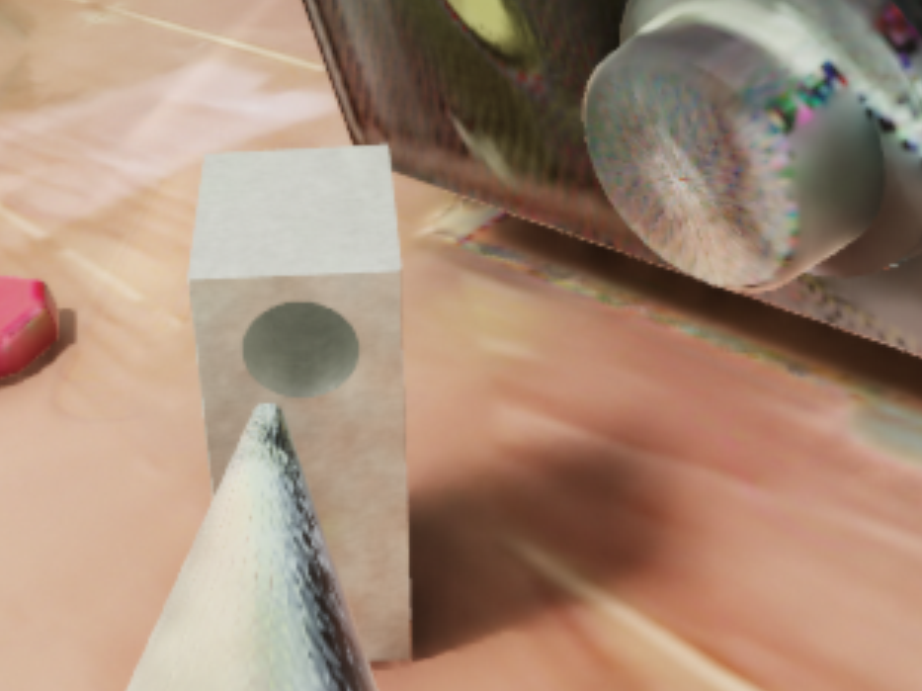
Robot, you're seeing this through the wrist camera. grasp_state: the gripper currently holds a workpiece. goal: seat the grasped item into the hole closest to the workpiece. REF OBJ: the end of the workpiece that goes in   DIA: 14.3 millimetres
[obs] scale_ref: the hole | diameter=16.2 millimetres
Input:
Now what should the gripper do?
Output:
Shift the workpiece 4.0 mm right and 4.5 mm farther from the camera. Then slide it straight in.
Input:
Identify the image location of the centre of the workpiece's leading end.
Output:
(268, 406)
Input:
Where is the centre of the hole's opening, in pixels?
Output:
(300, 350)
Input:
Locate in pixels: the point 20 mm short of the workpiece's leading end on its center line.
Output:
(263, 511)
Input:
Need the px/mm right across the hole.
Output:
7.2
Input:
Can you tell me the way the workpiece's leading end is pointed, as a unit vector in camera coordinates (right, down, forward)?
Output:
[0.07, -0.48, 0.88]
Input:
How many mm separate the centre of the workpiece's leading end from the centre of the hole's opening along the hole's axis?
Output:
19.0 mm
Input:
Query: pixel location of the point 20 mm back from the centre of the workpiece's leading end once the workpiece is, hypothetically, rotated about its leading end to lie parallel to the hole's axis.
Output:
(264, 513)
